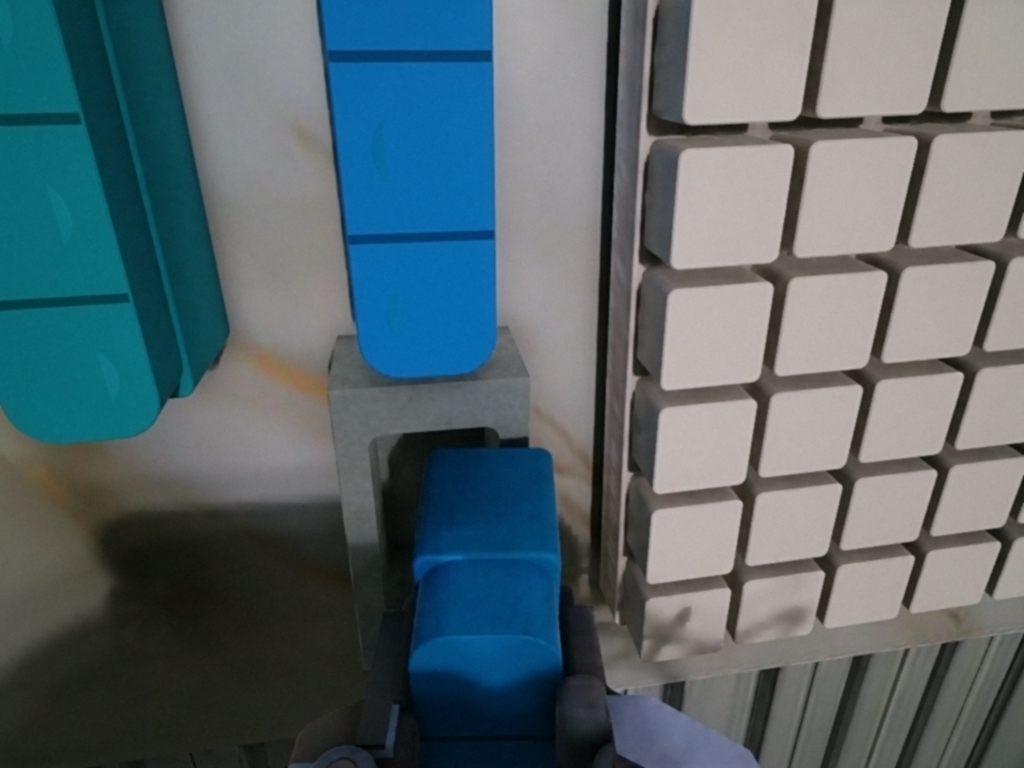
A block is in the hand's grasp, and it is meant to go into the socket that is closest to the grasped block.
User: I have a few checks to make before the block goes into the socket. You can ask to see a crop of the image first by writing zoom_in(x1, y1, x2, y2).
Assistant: zoom_in(160, 258, 670, 768)
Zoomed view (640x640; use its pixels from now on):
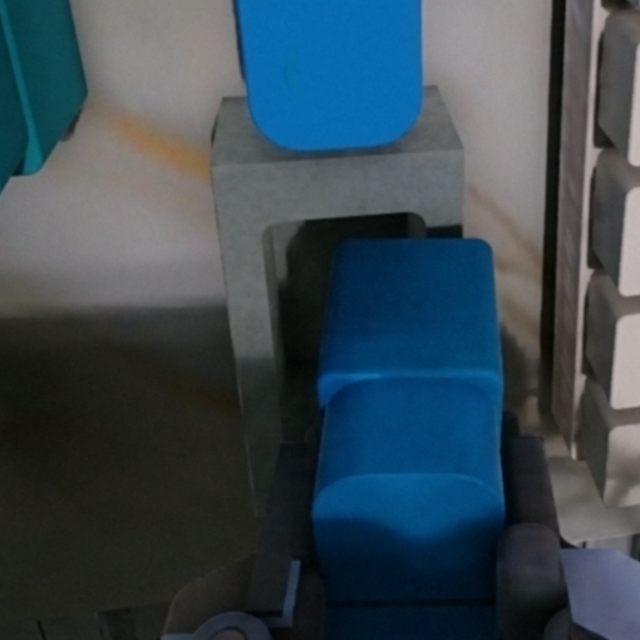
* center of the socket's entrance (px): (351, 344)
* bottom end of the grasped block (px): (415, 356)
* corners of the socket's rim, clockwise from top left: (259, 223), (426, 210), (427, 446), (285, 463)
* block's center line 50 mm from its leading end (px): (412, 565)
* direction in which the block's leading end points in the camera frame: [-0.01, -0.50, 0.86]
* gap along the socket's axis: 5.2 mm
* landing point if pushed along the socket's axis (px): (412, 342)
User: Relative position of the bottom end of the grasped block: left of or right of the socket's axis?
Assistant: right
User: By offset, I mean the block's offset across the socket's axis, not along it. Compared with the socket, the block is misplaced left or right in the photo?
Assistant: Right
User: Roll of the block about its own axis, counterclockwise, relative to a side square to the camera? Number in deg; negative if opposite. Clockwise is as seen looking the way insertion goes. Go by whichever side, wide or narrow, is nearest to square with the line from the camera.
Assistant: 2
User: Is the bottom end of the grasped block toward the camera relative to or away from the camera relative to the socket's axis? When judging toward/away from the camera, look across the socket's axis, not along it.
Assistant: away
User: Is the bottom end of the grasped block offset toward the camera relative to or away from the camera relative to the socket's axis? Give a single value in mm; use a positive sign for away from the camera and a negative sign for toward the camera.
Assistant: 2.2
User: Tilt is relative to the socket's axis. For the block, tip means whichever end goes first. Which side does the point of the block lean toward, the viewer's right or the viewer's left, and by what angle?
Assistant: The viewer's right, 9°
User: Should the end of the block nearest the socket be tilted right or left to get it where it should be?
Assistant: left
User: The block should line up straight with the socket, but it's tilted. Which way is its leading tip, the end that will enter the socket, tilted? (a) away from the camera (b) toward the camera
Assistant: b
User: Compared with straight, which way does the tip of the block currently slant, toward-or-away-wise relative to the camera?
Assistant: Toward the camera
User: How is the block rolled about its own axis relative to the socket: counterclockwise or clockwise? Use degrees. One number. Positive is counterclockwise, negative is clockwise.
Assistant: 1
